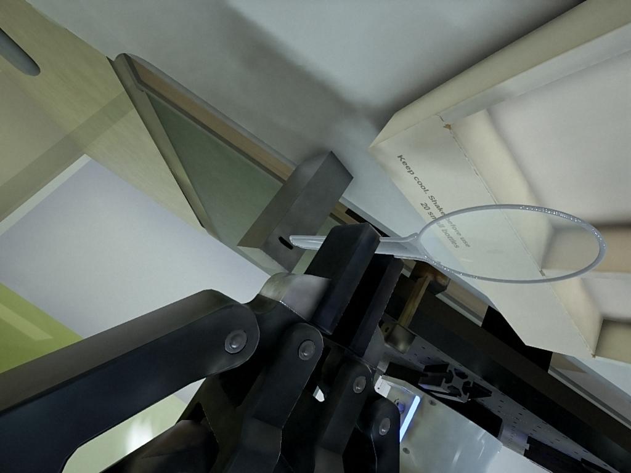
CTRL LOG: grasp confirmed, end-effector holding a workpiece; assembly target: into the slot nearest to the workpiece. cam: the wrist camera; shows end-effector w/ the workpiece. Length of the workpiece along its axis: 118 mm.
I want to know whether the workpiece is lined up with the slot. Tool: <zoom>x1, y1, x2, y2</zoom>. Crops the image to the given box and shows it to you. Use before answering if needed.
<zoom>250, 200, 350, 300</zoom>
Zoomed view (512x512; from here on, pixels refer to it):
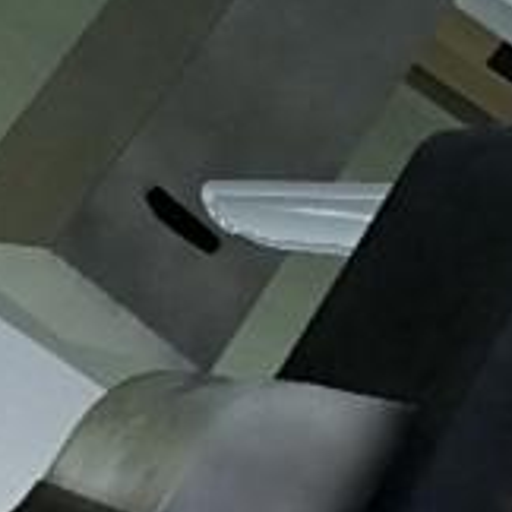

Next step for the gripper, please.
Shift the workpiece 0.9 mm toward the bottom of the picture and 2.6 mm away from the viewer. Then guide it straight in.

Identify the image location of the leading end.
[220, 216]

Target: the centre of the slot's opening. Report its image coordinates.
[182, 222]

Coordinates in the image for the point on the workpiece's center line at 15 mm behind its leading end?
[295, 219]

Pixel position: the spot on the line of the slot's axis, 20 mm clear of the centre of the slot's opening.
[271, 227]

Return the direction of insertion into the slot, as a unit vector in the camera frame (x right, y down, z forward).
[-0.55, -0.01, 0.83]

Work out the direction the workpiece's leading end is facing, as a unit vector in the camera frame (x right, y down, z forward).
[-0.56, 0.00, 0.83]

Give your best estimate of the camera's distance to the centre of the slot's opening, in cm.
16.2 cm

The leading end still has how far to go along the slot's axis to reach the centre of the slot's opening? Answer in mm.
13.8 mm

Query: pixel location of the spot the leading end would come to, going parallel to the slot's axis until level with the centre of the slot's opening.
[162, 213]

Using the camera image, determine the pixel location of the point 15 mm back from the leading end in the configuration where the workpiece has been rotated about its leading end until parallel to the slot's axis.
[294, 219]

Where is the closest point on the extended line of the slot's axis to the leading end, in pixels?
[241, 225]
